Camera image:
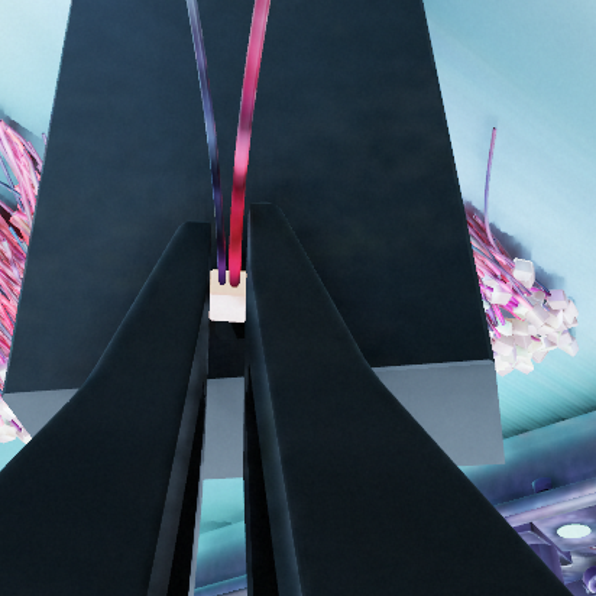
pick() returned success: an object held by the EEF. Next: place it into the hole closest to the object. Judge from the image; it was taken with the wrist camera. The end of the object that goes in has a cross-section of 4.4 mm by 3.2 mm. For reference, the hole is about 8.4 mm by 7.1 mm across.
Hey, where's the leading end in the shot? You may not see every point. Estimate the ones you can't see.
(228, 309)

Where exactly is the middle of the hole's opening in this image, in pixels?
(251, 307)

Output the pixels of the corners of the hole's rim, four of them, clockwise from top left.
(216, 280), (286, 274), (289, 335), (215, 340)

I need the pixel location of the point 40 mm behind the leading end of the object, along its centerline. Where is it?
(231, 78)

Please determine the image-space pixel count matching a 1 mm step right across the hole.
8.8

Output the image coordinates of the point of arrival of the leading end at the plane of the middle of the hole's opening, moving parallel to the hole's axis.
(230, 313)

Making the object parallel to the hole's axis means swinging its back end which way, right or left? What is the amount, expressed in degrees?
Left, 12°

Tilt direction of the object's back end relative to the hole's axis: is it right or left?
Right

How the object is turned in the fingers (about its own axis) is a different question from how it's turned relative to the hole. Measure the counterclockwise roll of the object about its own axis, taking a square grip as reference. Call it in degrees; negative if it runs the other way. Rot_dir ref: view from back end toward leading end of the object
-1
